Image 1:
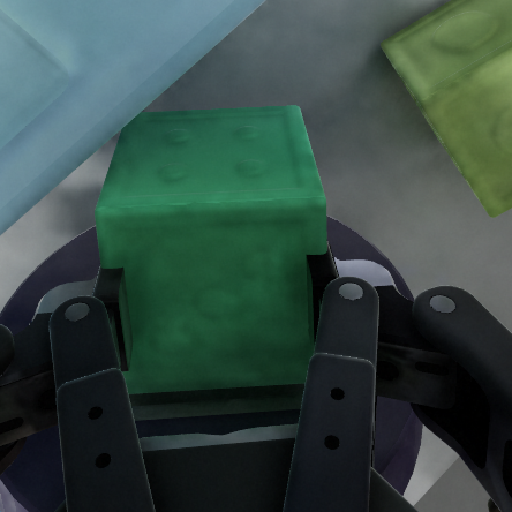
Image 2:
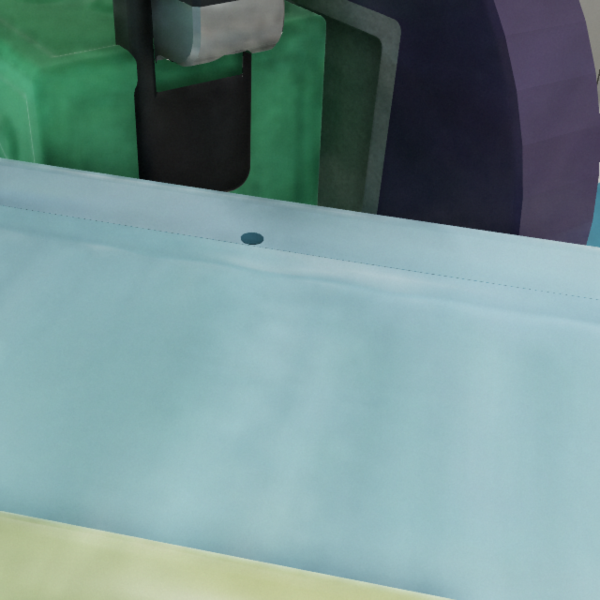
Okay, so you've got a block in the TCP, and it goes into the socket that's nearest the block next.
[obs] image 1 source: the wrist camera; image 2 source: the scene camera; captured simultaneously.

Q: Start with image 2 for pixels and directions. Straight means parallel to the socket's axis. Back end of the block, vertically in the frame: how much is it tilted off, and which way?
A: 2°, down
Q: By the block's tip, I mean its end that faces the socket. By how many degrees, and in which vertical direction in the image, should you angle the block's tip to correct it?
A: 2° down
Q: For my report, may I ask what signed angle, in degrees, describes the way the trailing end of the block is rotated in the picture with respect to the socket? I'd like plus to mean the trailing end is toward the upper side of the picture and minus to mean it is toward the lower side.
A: -2°
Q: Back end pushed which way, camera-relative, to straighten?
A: Toward the camera.
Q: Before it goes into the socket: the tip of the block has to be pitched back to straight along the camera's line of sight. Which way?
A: Away from the lens
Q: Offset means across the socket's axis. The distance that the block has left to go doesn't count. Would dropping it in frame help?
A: Yes
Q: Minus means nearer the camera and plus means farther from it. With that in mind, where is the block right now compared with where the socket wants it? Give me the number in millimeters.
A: +3.3 mm
